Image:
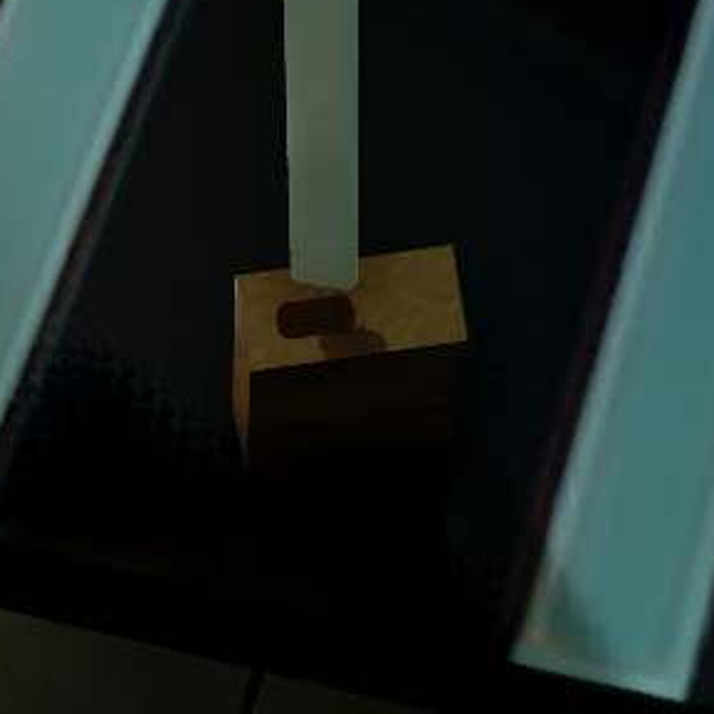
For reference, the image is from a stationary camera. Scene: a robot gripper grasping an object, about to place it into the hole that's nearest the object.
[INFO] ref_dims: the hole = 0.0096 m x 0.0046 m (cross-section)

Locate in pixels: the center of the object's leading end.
[324, 275]
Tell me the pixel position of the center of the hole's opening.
[315, 317]
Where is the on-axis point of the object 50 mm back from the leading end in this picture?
[321, 41]
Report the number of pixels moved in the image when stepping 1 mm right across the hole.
8.4
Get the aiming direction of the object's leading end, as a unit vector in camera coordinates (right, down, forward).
[0.03, 0.51, 0.86]
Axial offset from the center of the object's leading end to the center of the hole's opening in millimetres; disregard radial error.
Can't tell exactly from nearly end-on: probably 0 to 44 mm. A look from the side would help.
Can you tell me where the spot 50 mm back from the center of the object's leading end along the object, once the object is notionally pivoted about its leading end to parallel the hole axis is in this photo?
[336, 152]
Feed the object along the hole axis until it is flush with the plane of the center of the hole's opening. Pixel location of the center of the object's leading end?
[323, 282]
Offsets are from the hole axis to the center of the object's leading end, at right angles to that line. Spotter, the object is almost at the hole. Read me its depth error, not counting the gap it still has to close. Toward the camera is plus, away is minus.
-4 mm
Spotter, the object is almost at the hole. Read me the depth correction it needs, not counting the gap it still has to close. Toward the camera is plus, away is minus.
+4 mm
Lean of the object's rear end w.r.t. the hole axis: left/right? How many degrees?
Left, 3 degrees
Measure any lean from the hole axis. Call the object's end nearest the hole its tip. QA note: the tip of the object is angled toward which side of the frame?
Right
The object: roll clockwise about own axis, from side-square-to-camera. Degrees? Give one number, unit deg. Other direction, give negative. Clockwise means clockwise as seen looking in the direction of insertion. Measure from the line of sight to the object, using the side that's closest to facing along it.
12
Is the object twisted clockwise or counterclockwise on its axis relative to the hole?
Clockwise
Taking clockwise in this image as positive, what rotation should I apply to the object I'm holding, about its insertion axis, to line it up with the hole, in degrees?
-20°
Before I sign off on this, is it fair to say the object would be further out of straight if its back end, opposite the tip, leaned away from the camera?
Yes
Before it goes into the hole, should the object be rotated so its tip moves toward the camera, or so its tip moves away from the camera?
It should be rotated so its tip moves away from the camera.
